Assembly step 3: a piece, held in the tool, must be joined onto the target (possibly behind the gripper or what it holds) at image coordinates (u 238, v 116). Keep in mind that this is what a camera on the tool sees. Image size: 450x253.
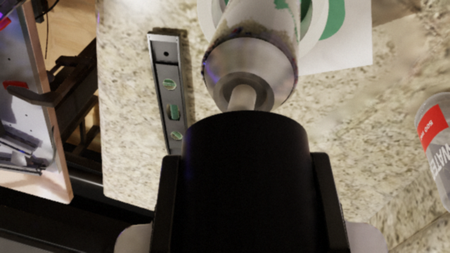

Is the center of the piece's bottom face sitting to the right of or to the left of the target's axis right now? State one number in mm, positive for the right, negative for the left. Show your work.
Leading end at (244, 143), target at (238, 116)
Gap along the axis ≈ 15.8 mm
Pushed straight on, it lands at (249, 118)
Its miss has a component of 10.9 px to the right
Scale that way ≈ 2.22 px/mm
Offset = 10.9 / 2.22 = 4.9 mm
=> 4.9
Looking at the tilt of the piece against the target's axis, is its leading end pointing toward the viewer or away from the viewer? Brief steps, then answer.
If it were straight, the piece would be seen about 46° from end-on
It's seen about 63° from end-on
Its rear end leans 63 - 46 = 17° away from the viewer, so its leading end points toward the viewer
=> toward
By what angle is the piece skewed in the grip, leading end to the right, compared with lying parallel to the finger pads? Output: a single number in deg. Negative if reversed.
0
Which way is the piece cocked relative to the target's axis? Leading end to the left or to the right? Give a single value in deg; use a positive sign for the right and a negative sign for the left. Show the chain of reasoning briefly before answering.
Leading end at (244, 143)
30 mm back along its center line: (247, 215)
If it were straight, that would be at (231, 204)
The difference has a component of 18.4 px to the right
At about 2.8 px/mm, that's 18.4 / 2.8 = 6.6 mm
Its rear end leans asin(6.6 / 30) = 13° that way, so its leading end points to the left
=> -13
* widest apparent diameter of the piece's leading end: 125 px
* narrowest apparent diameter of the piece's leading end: 58 px
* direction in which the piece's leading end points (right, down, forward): [0.00, -0.86, 0.50]
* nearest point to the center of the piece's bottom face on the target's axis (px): (232, 141)
